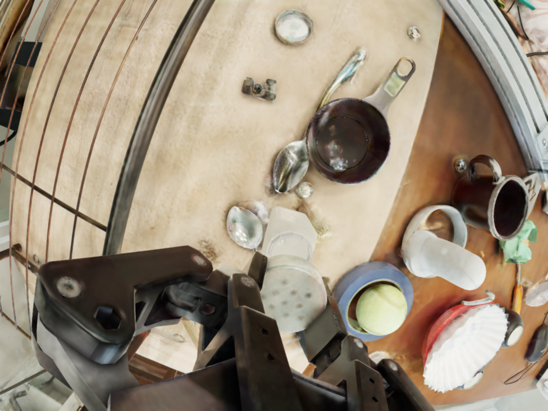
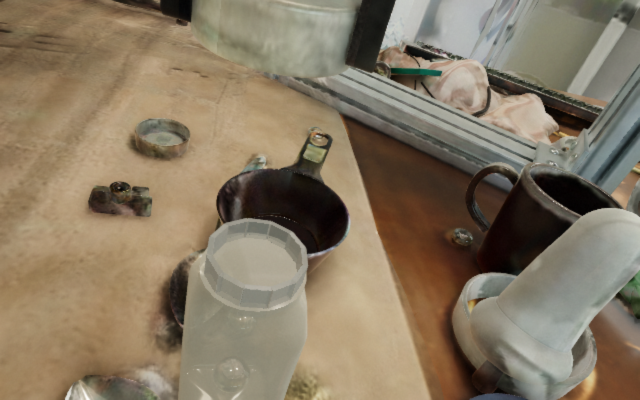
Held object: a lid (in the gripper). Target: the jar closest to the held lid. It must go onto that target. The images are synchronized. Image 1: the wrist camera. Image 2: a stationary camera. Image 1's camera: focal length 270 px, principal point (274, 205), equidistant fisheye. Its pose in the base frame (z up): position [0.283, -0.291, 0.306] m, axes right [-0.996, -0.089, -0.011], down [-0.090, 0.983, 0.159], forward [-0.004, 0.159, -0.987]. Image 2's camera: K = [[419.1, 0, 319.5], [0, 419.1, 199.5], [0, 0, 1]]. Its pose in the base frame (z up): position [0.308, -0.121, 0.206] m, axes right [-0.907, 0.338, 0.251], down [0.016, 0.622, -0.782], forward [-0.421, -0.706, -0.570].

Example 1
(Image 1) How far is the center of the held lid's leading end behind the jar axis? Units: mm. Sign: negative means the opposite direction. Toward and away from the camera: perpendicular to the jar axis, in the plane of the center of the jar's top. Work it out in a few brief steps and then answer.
Image 1: leading end at (285, 287), jar at (290, 256)
Image 2: leading end at (274, 45), jar at (258, 251)
Let g be the gap along the axis, d the offset away from image 1's camera, and s the offset to the right in image 1
s ≈ -5.1 mm
In image 1 it looks 16.8 mm out along the axis: 0.34 g + 0.94 d + 0.03 s = 16.8
In image 2 it looks 51.7 mm out along the axis: 0.72 g - 0.57 d + 0.39 s = 51.7
Solving: g = 69.1 mm, d = -6.9 mm
=> -6.9

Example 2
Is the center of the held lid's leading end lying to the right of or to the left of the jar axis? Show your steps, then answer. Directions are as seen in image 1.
Leading end at (285, 287), jar at (290, 256)
Gap along the axis ≈ 68.6 mm
Pushed straight on, it lands at (282, 248)
Its miss has a component of 6.5 px to the left
Scale that way ≈ 1.27 px/mm
Offset = 6.5 / 1.27 = 5.1 mm
=> left

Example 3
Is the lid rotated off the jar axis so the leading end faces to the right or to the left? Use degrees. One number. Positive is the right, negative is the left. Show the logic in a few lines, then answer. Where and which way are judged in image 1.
Leading end at (285, 287)
10 mm back along its center line: (285, 296)
If it were straight, that would be at (286, 296)
The difference has a component of 0.5 px to the left
At about 1.96 px/mm, that's 0.5 / 1.96 = 0.3 mm
Its tail end leans asin(0.3 / 10) = 2° that way, so its leading end points to the right
=> 2

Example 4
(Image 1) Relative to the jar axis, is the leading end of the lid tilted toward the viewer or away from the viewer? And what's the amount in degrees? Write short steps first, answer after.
If it were straight, the lid would be seen about 27° from end-on
It's seen about 27° from end-on
Its tail end leans 27 - 27 = 0°
=> 0°

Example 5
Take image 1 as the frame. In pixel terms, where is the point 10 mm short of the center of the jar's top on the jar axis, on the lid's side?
(290, 260)

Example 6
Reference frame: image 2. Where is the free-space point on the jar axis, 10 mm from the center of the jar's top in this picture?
(263, 229)

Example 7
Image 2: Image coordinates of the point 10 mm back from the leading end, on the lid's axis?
(281, 4)

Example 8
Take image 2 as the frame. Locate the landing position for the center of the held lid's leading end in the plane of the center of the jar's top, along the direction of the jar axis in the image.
(237, 240)

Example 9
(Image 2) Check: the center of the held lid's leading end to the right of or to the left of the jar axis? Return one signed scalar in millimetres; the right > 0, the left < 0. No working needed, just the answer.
-8.1

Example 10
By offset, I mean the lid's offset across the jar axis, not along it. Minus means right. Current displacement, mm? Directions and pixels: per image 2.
8.1 mm

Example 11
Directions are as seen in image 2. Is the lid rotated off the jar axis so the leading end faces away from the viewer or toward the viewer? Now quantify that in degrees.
away, 1°

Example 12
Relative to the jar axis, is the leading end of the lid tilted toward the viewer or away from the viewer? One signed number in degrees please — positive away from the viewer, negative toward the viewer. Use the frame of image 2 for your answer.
1
